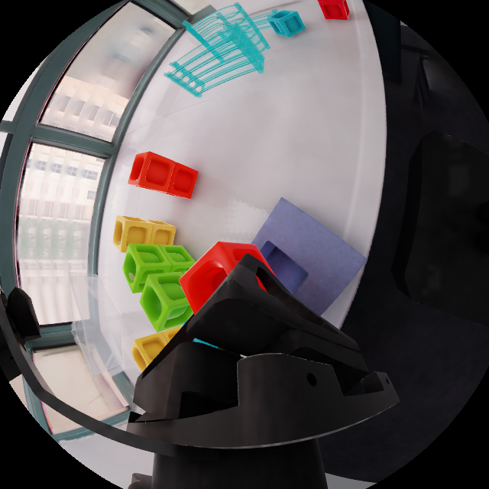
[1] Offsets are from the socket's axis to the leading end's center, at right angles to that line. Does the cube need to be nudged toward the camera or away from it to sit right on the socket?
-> Toward it

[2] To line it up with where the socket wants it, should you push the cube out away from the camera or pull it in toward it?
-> Pull in

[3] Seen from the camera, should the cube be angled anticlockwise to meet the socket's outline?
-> Yes
